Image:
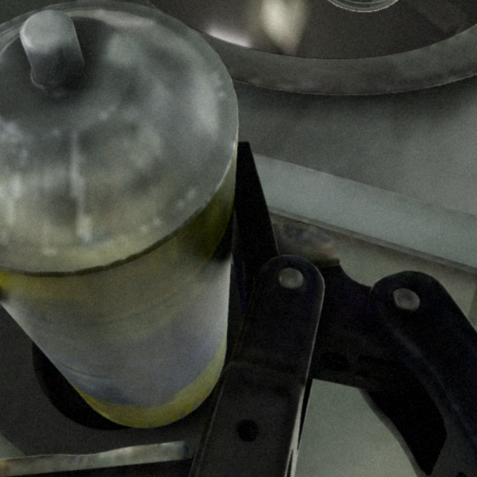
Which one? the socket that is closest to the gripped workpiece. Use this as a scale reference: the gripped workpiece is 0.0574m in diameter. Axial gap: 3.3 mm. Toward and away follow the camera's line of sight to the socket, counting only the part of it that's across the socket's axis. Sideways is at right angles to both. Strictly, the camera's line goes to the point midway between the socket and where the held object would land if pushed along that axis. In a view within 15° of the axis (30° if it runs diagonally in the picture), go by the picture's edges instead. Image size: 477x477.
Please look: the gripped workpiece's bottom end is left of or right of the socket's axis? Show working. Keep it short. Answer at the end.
Leading end at [147, 340], socket at [116, 336]
Gap along the axis ≈ 3.3 mm
Pushed straight in, it lands at [148, 343]
Its miss has a component of 28.1 px right
Scale that way ≈ 2.76 px/mm
Offset = 28.1 / 2.76 = 10.2 mm
=> right

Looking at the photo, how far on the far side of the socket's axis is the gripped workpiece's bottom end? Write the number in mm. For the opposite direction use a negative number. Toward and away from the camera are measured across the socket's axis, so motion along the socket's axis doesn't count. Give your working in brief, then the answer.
Leading end at [147, 340], socket at [116, 336]
Gap along the axis ≈ 3.3 mm
Pushed straight in, it lands at [148, 343]
Its miss has a component of 17.8 px closer to the camera
Scale that way ≈ 2.73 px/mm
Offset = 17.8 / 2.73 = 6.5 mm
=> -6.5

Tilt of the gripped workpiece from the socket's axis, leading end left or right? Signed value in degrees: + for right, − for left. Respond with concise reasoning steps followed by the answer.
Leading end at [147, 340]
50 mm back along its center line: [132, 294]
If it were straight, that would be at [135, 292]
The difference has a component of 3.3 px left
At about 3.41 px/mm, that's 3.3 / 3.41 = 1.0 mm
Its upper end leans asin(1.0 / 50) = 1° that way, so its leading end points right
=> 1
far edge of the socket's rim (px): [93, 261]
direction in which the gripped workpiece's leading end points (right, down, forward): [0.04, 0.59, 0.81]
